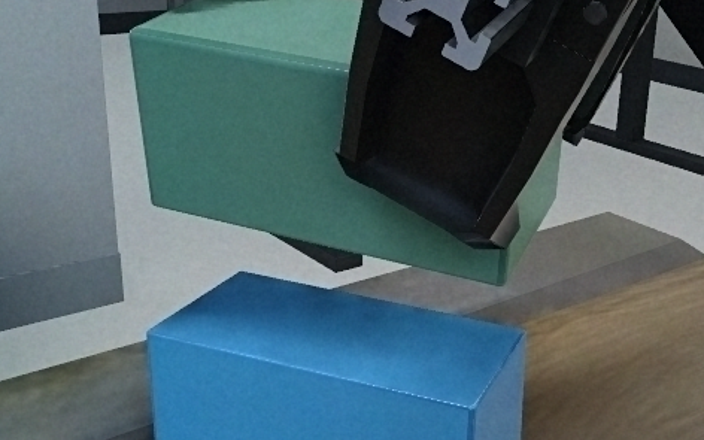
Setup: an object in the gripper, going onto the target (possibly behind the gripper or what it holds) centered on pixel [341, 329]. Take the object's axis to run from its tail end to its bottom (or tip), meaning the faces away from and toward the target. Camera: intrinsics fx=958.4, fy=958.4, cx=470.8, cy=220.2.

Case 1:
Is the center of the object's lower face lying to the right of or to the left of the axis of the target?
Right
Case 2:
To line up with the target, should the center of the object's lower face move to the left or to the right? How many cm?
0.3 cm left
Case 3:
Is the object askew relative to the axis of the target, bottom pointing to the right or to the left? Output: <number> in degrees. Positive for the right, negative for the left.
1
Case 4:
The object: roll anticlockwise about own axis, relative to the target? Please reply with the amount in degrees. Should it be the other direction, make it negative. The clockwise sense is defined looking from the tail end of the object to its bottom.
2
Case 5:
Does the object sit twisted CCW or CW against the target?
It sits twisted 2° CCW.
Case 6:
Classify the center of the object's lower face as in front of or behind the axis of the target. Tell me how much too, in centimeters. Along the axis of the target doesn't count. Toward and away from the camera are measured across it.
0.1 cm behind
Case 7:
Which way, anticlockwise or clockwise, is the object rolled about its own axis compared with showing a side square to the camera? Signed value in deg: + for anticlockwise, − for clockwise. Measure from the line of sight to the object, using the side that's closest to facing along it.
-25
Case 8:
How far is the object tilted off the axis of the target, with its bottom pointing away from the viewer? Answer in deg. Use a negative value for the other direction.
10
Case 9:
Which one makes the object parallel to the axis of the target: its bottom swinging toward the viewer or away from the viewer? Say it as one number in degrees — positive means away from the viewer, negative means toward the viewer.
-10
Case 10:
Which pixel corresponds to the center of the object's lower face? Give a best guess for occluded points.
(358, 202)
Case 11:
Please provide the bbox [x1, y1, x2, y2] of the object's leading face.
[148, 135, 557, 290]
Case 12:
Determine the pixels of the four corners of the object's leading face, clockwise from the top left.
(148, 206), (245, 135), (557, 198), (504, 290)
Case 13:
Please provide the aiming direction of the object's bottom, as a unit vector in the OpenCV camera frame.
[-0.05, 0.86, 0.50]
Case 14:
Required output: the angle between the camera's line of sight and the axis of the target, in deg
63
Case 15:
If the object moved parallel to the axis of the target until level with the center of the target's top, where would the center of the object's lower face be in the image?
(357, 328)
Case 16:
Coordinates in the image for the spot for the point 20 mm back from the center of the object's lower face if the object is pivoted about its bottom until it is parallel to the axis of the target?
(359, 84)
